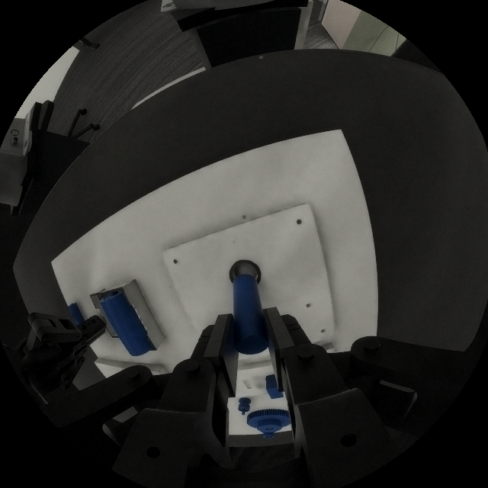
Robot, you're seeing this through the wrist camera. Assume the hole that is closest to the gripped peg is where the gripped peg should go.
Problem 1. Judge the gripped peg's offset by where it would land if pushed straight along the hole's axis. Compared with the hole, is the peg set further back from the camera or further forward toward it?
Further back

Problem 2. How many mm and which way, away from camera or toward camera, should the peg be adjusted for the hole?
4 mm toward the camera.

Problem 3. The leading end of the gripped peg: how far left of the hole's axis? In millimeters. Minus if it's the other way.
-1

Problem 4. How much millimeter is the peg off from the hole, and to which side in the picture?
1 mm to the right

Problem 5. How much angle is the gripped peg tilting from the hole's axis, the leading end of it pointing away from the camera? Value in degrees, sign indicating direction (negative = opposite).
-12

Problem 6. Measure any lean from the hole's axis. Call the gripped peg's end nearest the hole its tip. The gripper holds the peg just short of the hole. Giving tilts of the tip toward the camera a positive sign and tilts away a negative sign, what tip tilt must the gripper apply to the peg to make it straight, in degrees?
-12°

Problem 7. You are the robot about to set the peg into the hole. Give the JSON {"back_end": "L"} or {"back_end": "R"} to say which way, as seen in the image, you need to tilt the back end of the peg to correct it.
{"back_end": "L"}

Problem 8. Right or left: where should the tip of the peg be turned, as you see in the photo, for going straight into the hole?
right
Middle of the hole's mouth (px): [244, 275]
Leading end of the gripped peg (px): [244, 283]
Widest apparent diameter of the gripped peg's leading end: 24 px
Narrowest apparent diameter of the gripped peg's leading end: 19 px
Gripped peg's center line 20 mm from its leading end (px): [247, 304]
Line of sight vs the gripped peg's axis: 37°
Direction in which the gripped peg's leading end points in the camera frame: [-0.06, -0.41, 0.91]
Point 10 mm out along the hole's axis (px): [243, 280]
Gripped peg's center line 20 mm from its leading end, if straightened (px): [241, 297]
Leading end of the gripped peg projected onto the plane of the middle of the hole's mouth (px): [245, 281]
